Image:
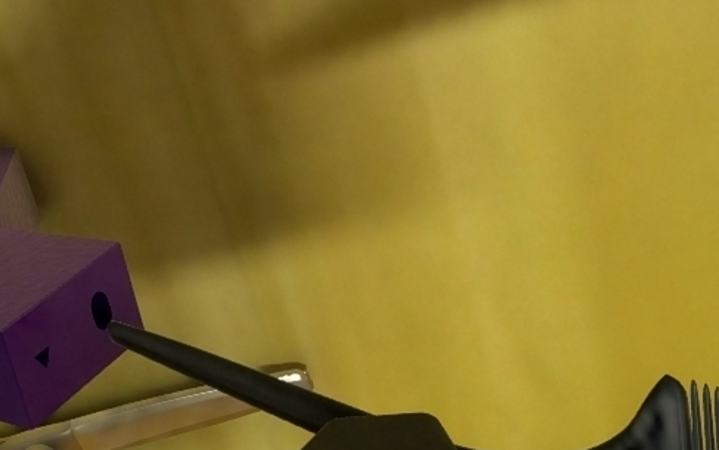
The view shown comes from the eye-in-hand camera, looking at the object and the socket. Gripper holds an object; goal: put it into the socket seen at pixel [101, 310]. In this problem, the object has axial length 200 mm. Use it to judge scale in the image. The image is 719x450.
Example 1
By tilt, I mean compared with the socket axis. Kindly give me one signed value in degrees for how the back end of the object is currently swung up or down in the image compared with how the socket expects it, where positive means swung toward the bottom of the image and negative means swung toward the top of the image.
+7°

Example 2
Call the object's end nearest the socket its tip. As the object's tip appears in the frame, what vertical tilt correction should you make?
Tip tilted down

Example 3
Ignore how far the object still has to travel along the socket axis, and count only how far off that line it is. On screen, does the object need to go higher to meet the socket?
Yes

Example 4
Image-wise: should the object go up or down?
Up

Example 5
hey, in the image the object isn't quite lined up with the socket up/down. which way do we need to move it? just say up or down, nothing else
up

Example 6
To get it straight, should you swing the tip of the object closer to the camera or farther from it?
closer

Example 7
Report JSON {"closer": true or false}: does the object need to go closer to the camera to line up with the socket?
{"closer": false}

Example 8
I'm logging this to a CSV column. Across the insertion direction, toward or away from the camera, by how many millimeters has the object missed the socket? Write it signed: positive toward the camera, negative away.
7.3

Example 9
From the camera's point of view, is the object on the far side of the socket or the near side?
The near side
